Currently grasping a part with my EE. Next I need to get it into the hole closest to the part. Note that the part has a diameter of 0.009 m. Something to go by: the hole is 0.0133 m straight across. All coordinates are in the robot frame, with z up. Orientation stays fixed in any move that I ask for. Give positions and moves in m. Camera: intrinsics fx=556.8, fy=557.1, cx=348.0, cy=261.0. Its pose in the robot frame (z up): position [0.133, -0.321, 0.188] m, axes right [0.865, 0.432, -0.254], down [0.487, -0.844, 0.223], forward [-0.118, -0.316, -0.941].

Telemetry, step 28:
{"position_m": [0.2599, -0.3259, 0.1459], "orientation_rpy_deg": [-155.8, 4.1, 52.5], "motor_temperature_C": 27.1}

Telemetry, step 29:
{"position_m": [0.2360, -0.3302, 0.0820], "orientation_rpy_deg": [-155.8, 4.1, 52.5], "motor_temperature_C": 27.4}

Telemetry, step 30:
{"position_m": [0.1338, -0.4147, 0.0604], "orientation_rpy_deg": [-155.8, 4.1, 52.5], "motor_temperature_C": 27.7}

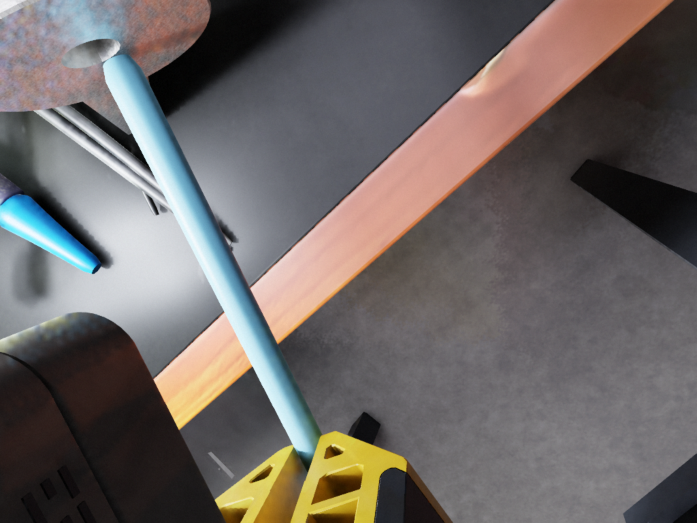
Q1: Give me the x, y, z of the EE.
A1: [0.1338, -0.4147, 0.0604]
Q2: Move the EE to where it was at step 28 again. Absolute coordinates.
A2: [0.2599, -0.3259, 0.1459]
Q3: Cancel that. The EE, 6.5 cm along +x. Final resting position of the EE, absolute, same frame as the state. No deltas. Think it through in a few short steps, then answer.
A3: Now at [0.1338, -0.4147, 0.0604]
Move by [0.0650, 0.0000, 0.0000]
x: 0.1338 + 0.0650 = 0.1988
y: -0.4147 + 0.0000 = -0.4147
z: 0.0604 + 0.0000 = 0.0604
So: [0.1988, -0.4147, 0.0604]
